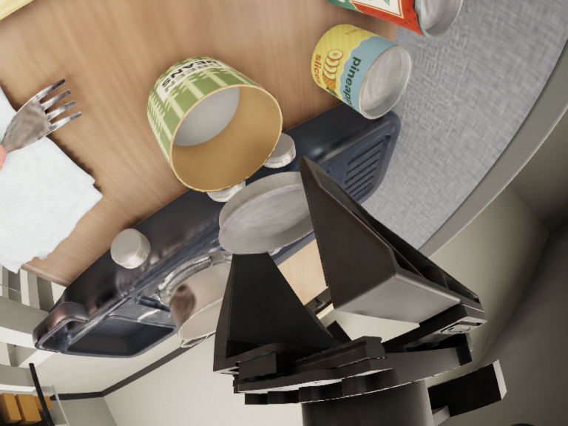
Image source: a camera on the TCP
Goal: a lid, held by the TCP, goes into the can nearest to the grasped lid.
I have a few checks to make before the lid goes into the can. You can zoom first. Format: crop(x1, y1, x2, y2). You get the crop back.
crop(130, 40, 430, 340)
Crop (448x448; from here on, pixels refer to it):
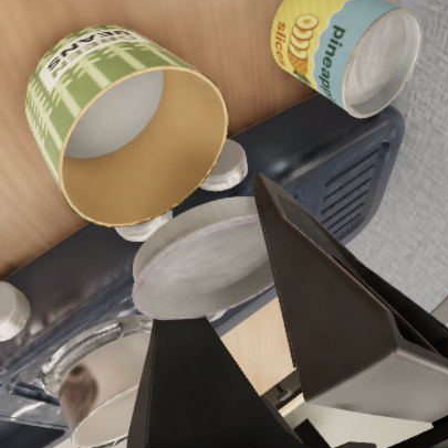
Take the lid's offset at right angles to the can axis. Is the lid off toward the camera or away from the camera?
away from the camera
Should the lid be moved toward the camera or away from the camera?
toward the camera
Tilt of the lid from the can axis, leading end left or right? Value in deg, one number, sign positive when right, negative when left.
+14
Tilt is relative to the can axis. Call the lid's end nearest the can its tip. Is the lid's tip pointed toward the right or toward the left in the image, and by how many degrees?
Toward the right, 14°
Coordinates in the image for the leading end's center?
(211, 252)
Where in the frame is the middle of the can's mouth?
(150, 154)
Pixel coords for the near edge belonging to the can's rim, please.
(102, 93)
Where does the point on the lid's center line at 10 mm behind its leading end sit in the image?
(221, 275)
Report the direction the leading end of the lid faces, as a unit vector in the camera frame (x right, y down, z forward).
[-0.36, -0.81, 0.46]
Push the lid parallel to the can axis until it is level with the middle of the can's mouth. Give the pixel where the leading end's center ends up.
(175, 207)
